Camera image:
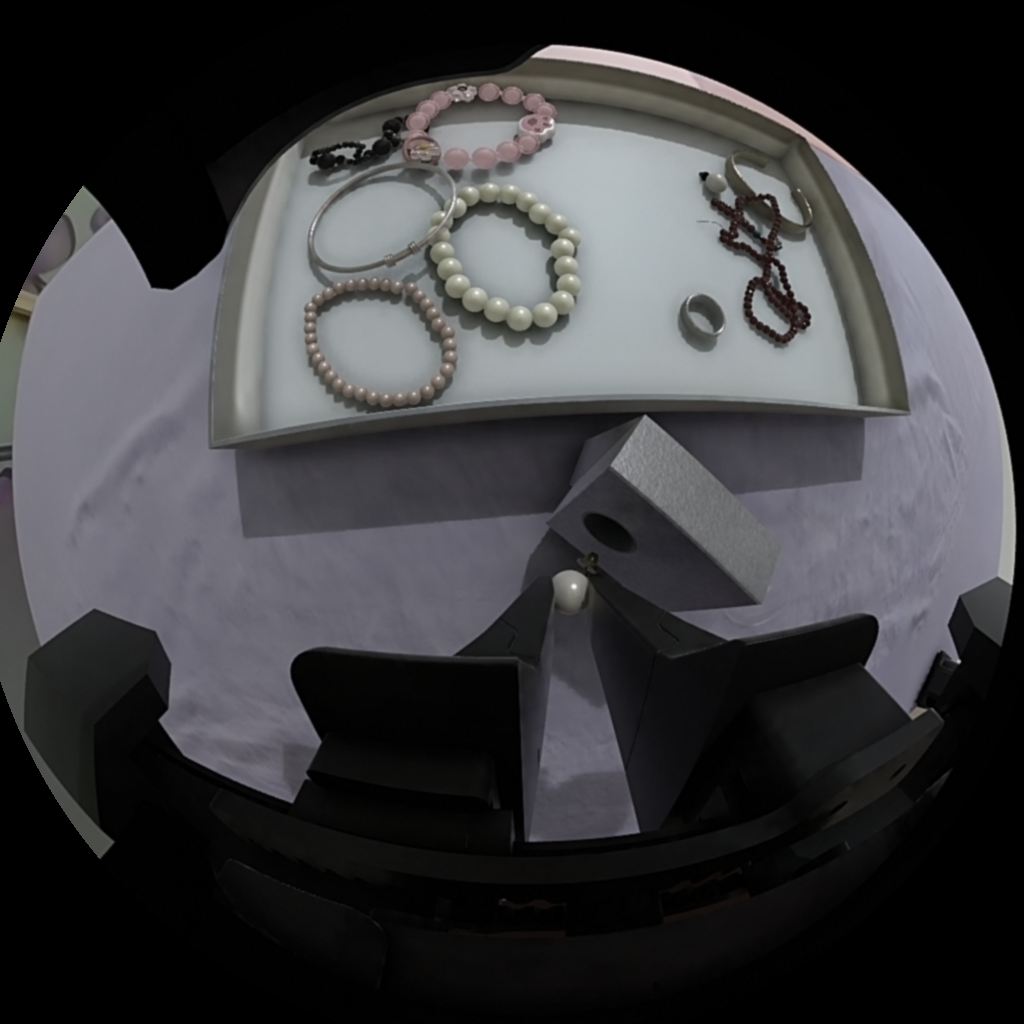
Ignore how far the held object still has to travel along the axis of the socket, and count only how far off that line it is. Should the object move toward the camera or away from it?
toward
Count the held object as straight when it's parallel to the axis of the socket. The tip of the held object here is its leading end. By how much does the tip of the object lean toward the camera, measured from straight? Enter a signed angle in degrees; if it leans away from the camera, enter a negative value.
7°
